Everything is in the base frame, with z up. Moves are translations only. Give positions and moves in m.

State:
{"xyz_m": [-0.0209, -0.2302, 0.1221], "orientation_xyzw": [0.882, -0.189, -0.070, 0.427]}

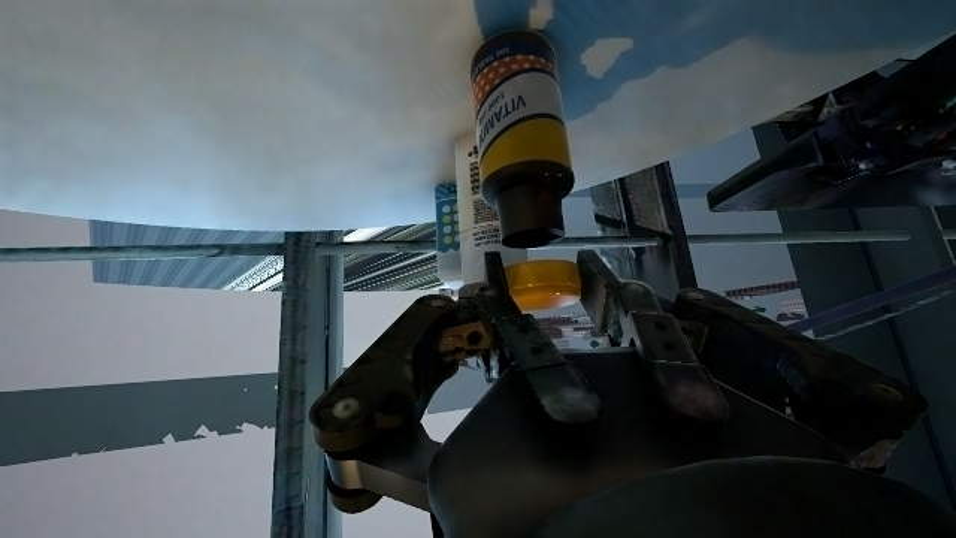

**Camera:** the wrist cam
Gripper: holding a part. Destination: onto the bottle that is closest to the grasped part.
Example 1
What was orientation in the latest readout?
[0.882, -0.189, -0.070, 0.427]
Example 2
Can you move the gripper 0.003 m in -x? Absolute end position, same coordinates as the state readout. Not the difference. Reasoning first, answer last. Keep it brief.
Now at [-0.0209, -0.2302, 0.1221]
Move by [-0.0030, 0.0000, 0.0000]
x: -0.0209 - 0.0030 = -0.0239
y: -0.2302 + 0.0000 = -0.2302
z: 0.1221 + 0.0000 = 0.1221
=> [-0.0239, -0.2302, 0.1221]
